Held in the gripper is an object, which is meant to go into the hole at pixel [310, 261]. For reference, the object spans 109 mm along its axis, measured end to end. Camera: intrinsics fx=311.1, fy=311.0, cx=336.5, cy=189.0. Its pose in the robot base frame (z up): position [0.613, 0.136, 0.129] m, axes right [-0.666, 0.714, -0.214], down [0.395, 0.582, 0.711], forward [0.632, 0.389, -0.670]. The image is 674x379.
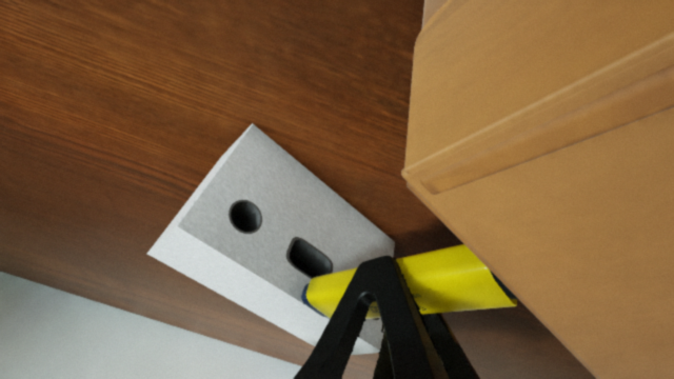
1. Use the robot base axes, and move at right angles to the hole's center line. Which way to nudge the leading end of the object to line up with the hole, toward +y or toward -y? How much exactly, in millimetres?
-y, 5.6 mm
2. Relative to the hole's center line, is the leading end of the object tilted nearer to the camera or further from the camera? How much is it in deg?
Nearer, 4.7°
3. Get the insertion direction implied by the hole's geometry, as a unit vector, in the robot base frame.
[1.00, 0.00, 0.00]
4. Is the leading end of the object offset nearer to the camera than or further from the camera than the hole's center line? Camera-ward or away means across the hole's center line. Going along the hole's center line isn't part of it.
Nearer
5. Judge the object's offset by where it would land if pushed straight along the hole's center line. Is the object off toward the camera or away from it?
toward
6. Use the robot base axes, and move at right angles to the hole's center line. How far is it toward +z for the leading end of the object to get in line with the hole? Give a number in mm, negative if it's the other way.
-19.6
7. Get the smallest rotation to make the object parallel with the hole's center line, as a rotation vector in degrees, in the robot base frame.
[0, -1, 7]
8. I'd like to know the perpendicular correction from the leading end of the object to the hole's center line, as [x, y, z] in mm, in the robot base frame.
[0.0, -5.6, -19.6]
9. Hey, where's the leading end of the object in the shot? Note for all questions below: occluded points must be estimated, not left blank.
[314, 301]
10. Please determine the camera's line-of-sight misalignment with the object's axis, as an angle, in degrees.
44.8°
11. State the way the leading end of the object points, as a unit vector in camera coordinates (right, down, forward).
[-0.74, 0.32, 0.59]
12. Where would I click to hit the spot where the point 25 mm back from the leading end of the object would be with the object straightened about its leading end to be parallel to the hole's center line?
[352, 290]
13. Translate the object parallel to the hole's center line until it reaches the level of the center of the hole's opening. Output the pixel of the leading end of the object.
[308, 302]
